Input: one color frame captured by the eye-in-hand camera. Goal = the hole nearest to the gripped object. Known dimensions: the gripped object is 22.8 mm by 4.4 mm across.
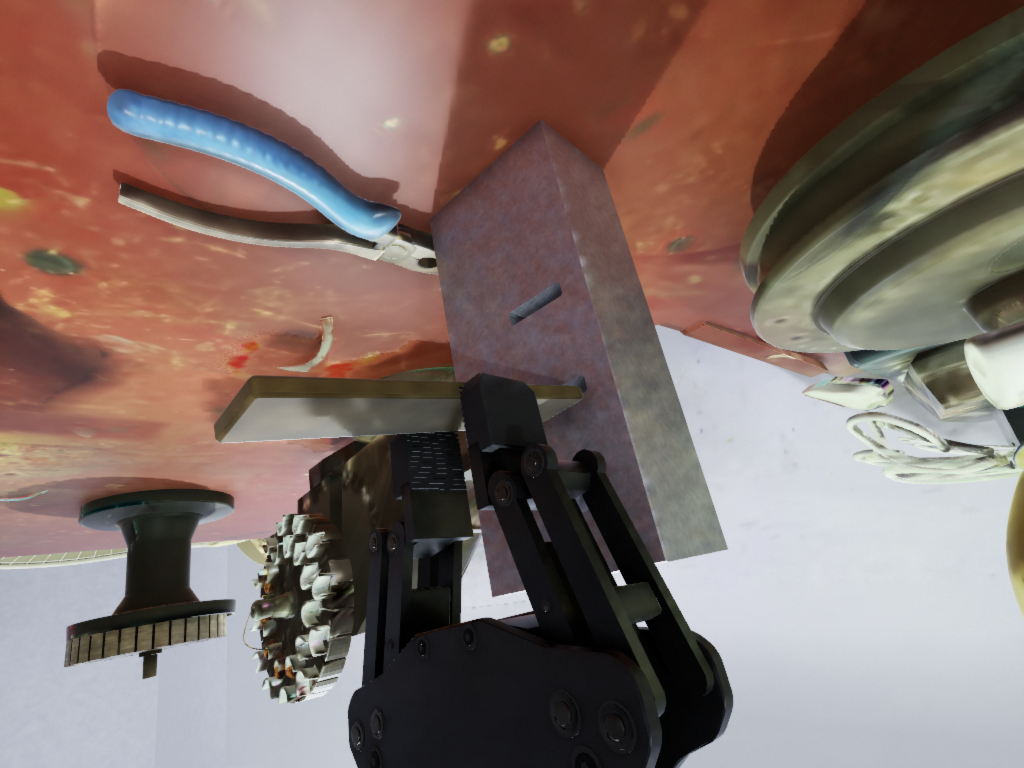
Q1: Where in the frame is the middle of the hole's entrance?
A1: (556, 396)
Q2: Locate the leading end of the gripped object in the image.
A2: (557, 407)
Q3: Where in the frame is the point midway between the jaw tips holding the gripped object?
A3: (455, 401)
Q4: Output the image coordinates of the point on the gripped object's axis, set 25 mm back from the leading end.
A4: (501, 407)
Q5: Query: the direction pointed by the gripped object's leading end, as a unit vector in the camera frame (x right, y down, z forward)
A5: [0.70, 0.02, 0.71]
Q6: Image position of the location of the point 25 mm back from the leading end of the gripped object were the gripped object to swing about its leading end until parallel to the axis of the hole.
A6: (503, 396)
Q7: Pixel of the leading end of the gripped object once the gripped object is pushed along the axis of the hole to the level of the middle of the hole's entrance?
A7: (563, 408)
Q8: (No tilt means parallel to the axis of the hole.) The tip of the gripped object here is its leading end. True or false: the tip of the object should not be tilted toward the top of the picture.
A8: True
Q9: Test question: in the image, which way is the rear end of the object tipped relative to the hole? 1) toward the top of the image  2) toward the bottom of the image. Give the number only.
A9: 2
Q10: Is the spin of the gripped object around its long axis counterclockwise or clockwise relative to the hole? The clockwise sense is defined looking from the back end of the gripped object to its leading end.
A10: Counterclockwise
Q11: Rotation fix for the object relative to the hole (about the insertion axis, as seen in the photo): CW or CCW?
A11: CW
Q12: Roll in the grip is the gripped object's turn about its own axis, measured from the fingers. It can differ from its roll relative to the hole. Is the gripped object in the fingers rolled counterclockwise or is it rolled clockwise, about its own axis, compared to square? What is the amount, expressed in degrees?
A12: 1° counterclockwise
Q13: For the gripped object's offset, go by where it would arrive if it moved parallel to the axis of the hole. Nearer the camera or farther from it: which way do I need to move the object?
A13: Farther from it.
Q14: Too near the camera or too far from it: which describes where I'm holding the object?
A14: Too near the camera.
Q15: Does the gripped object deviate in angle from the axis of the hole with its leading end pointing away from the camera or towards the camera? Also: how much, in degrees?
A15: 1° towards
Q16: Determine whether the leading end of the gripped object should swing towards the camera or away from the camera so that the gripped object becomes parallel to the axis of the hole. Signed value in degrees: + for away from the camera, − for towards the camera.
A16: 1
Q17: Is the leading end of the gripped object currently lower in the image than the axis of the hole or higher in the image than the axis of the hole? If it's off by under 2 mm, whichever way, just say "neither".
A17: Lower
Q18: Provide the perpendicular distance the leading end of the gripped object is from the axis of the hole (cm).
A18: 0.50
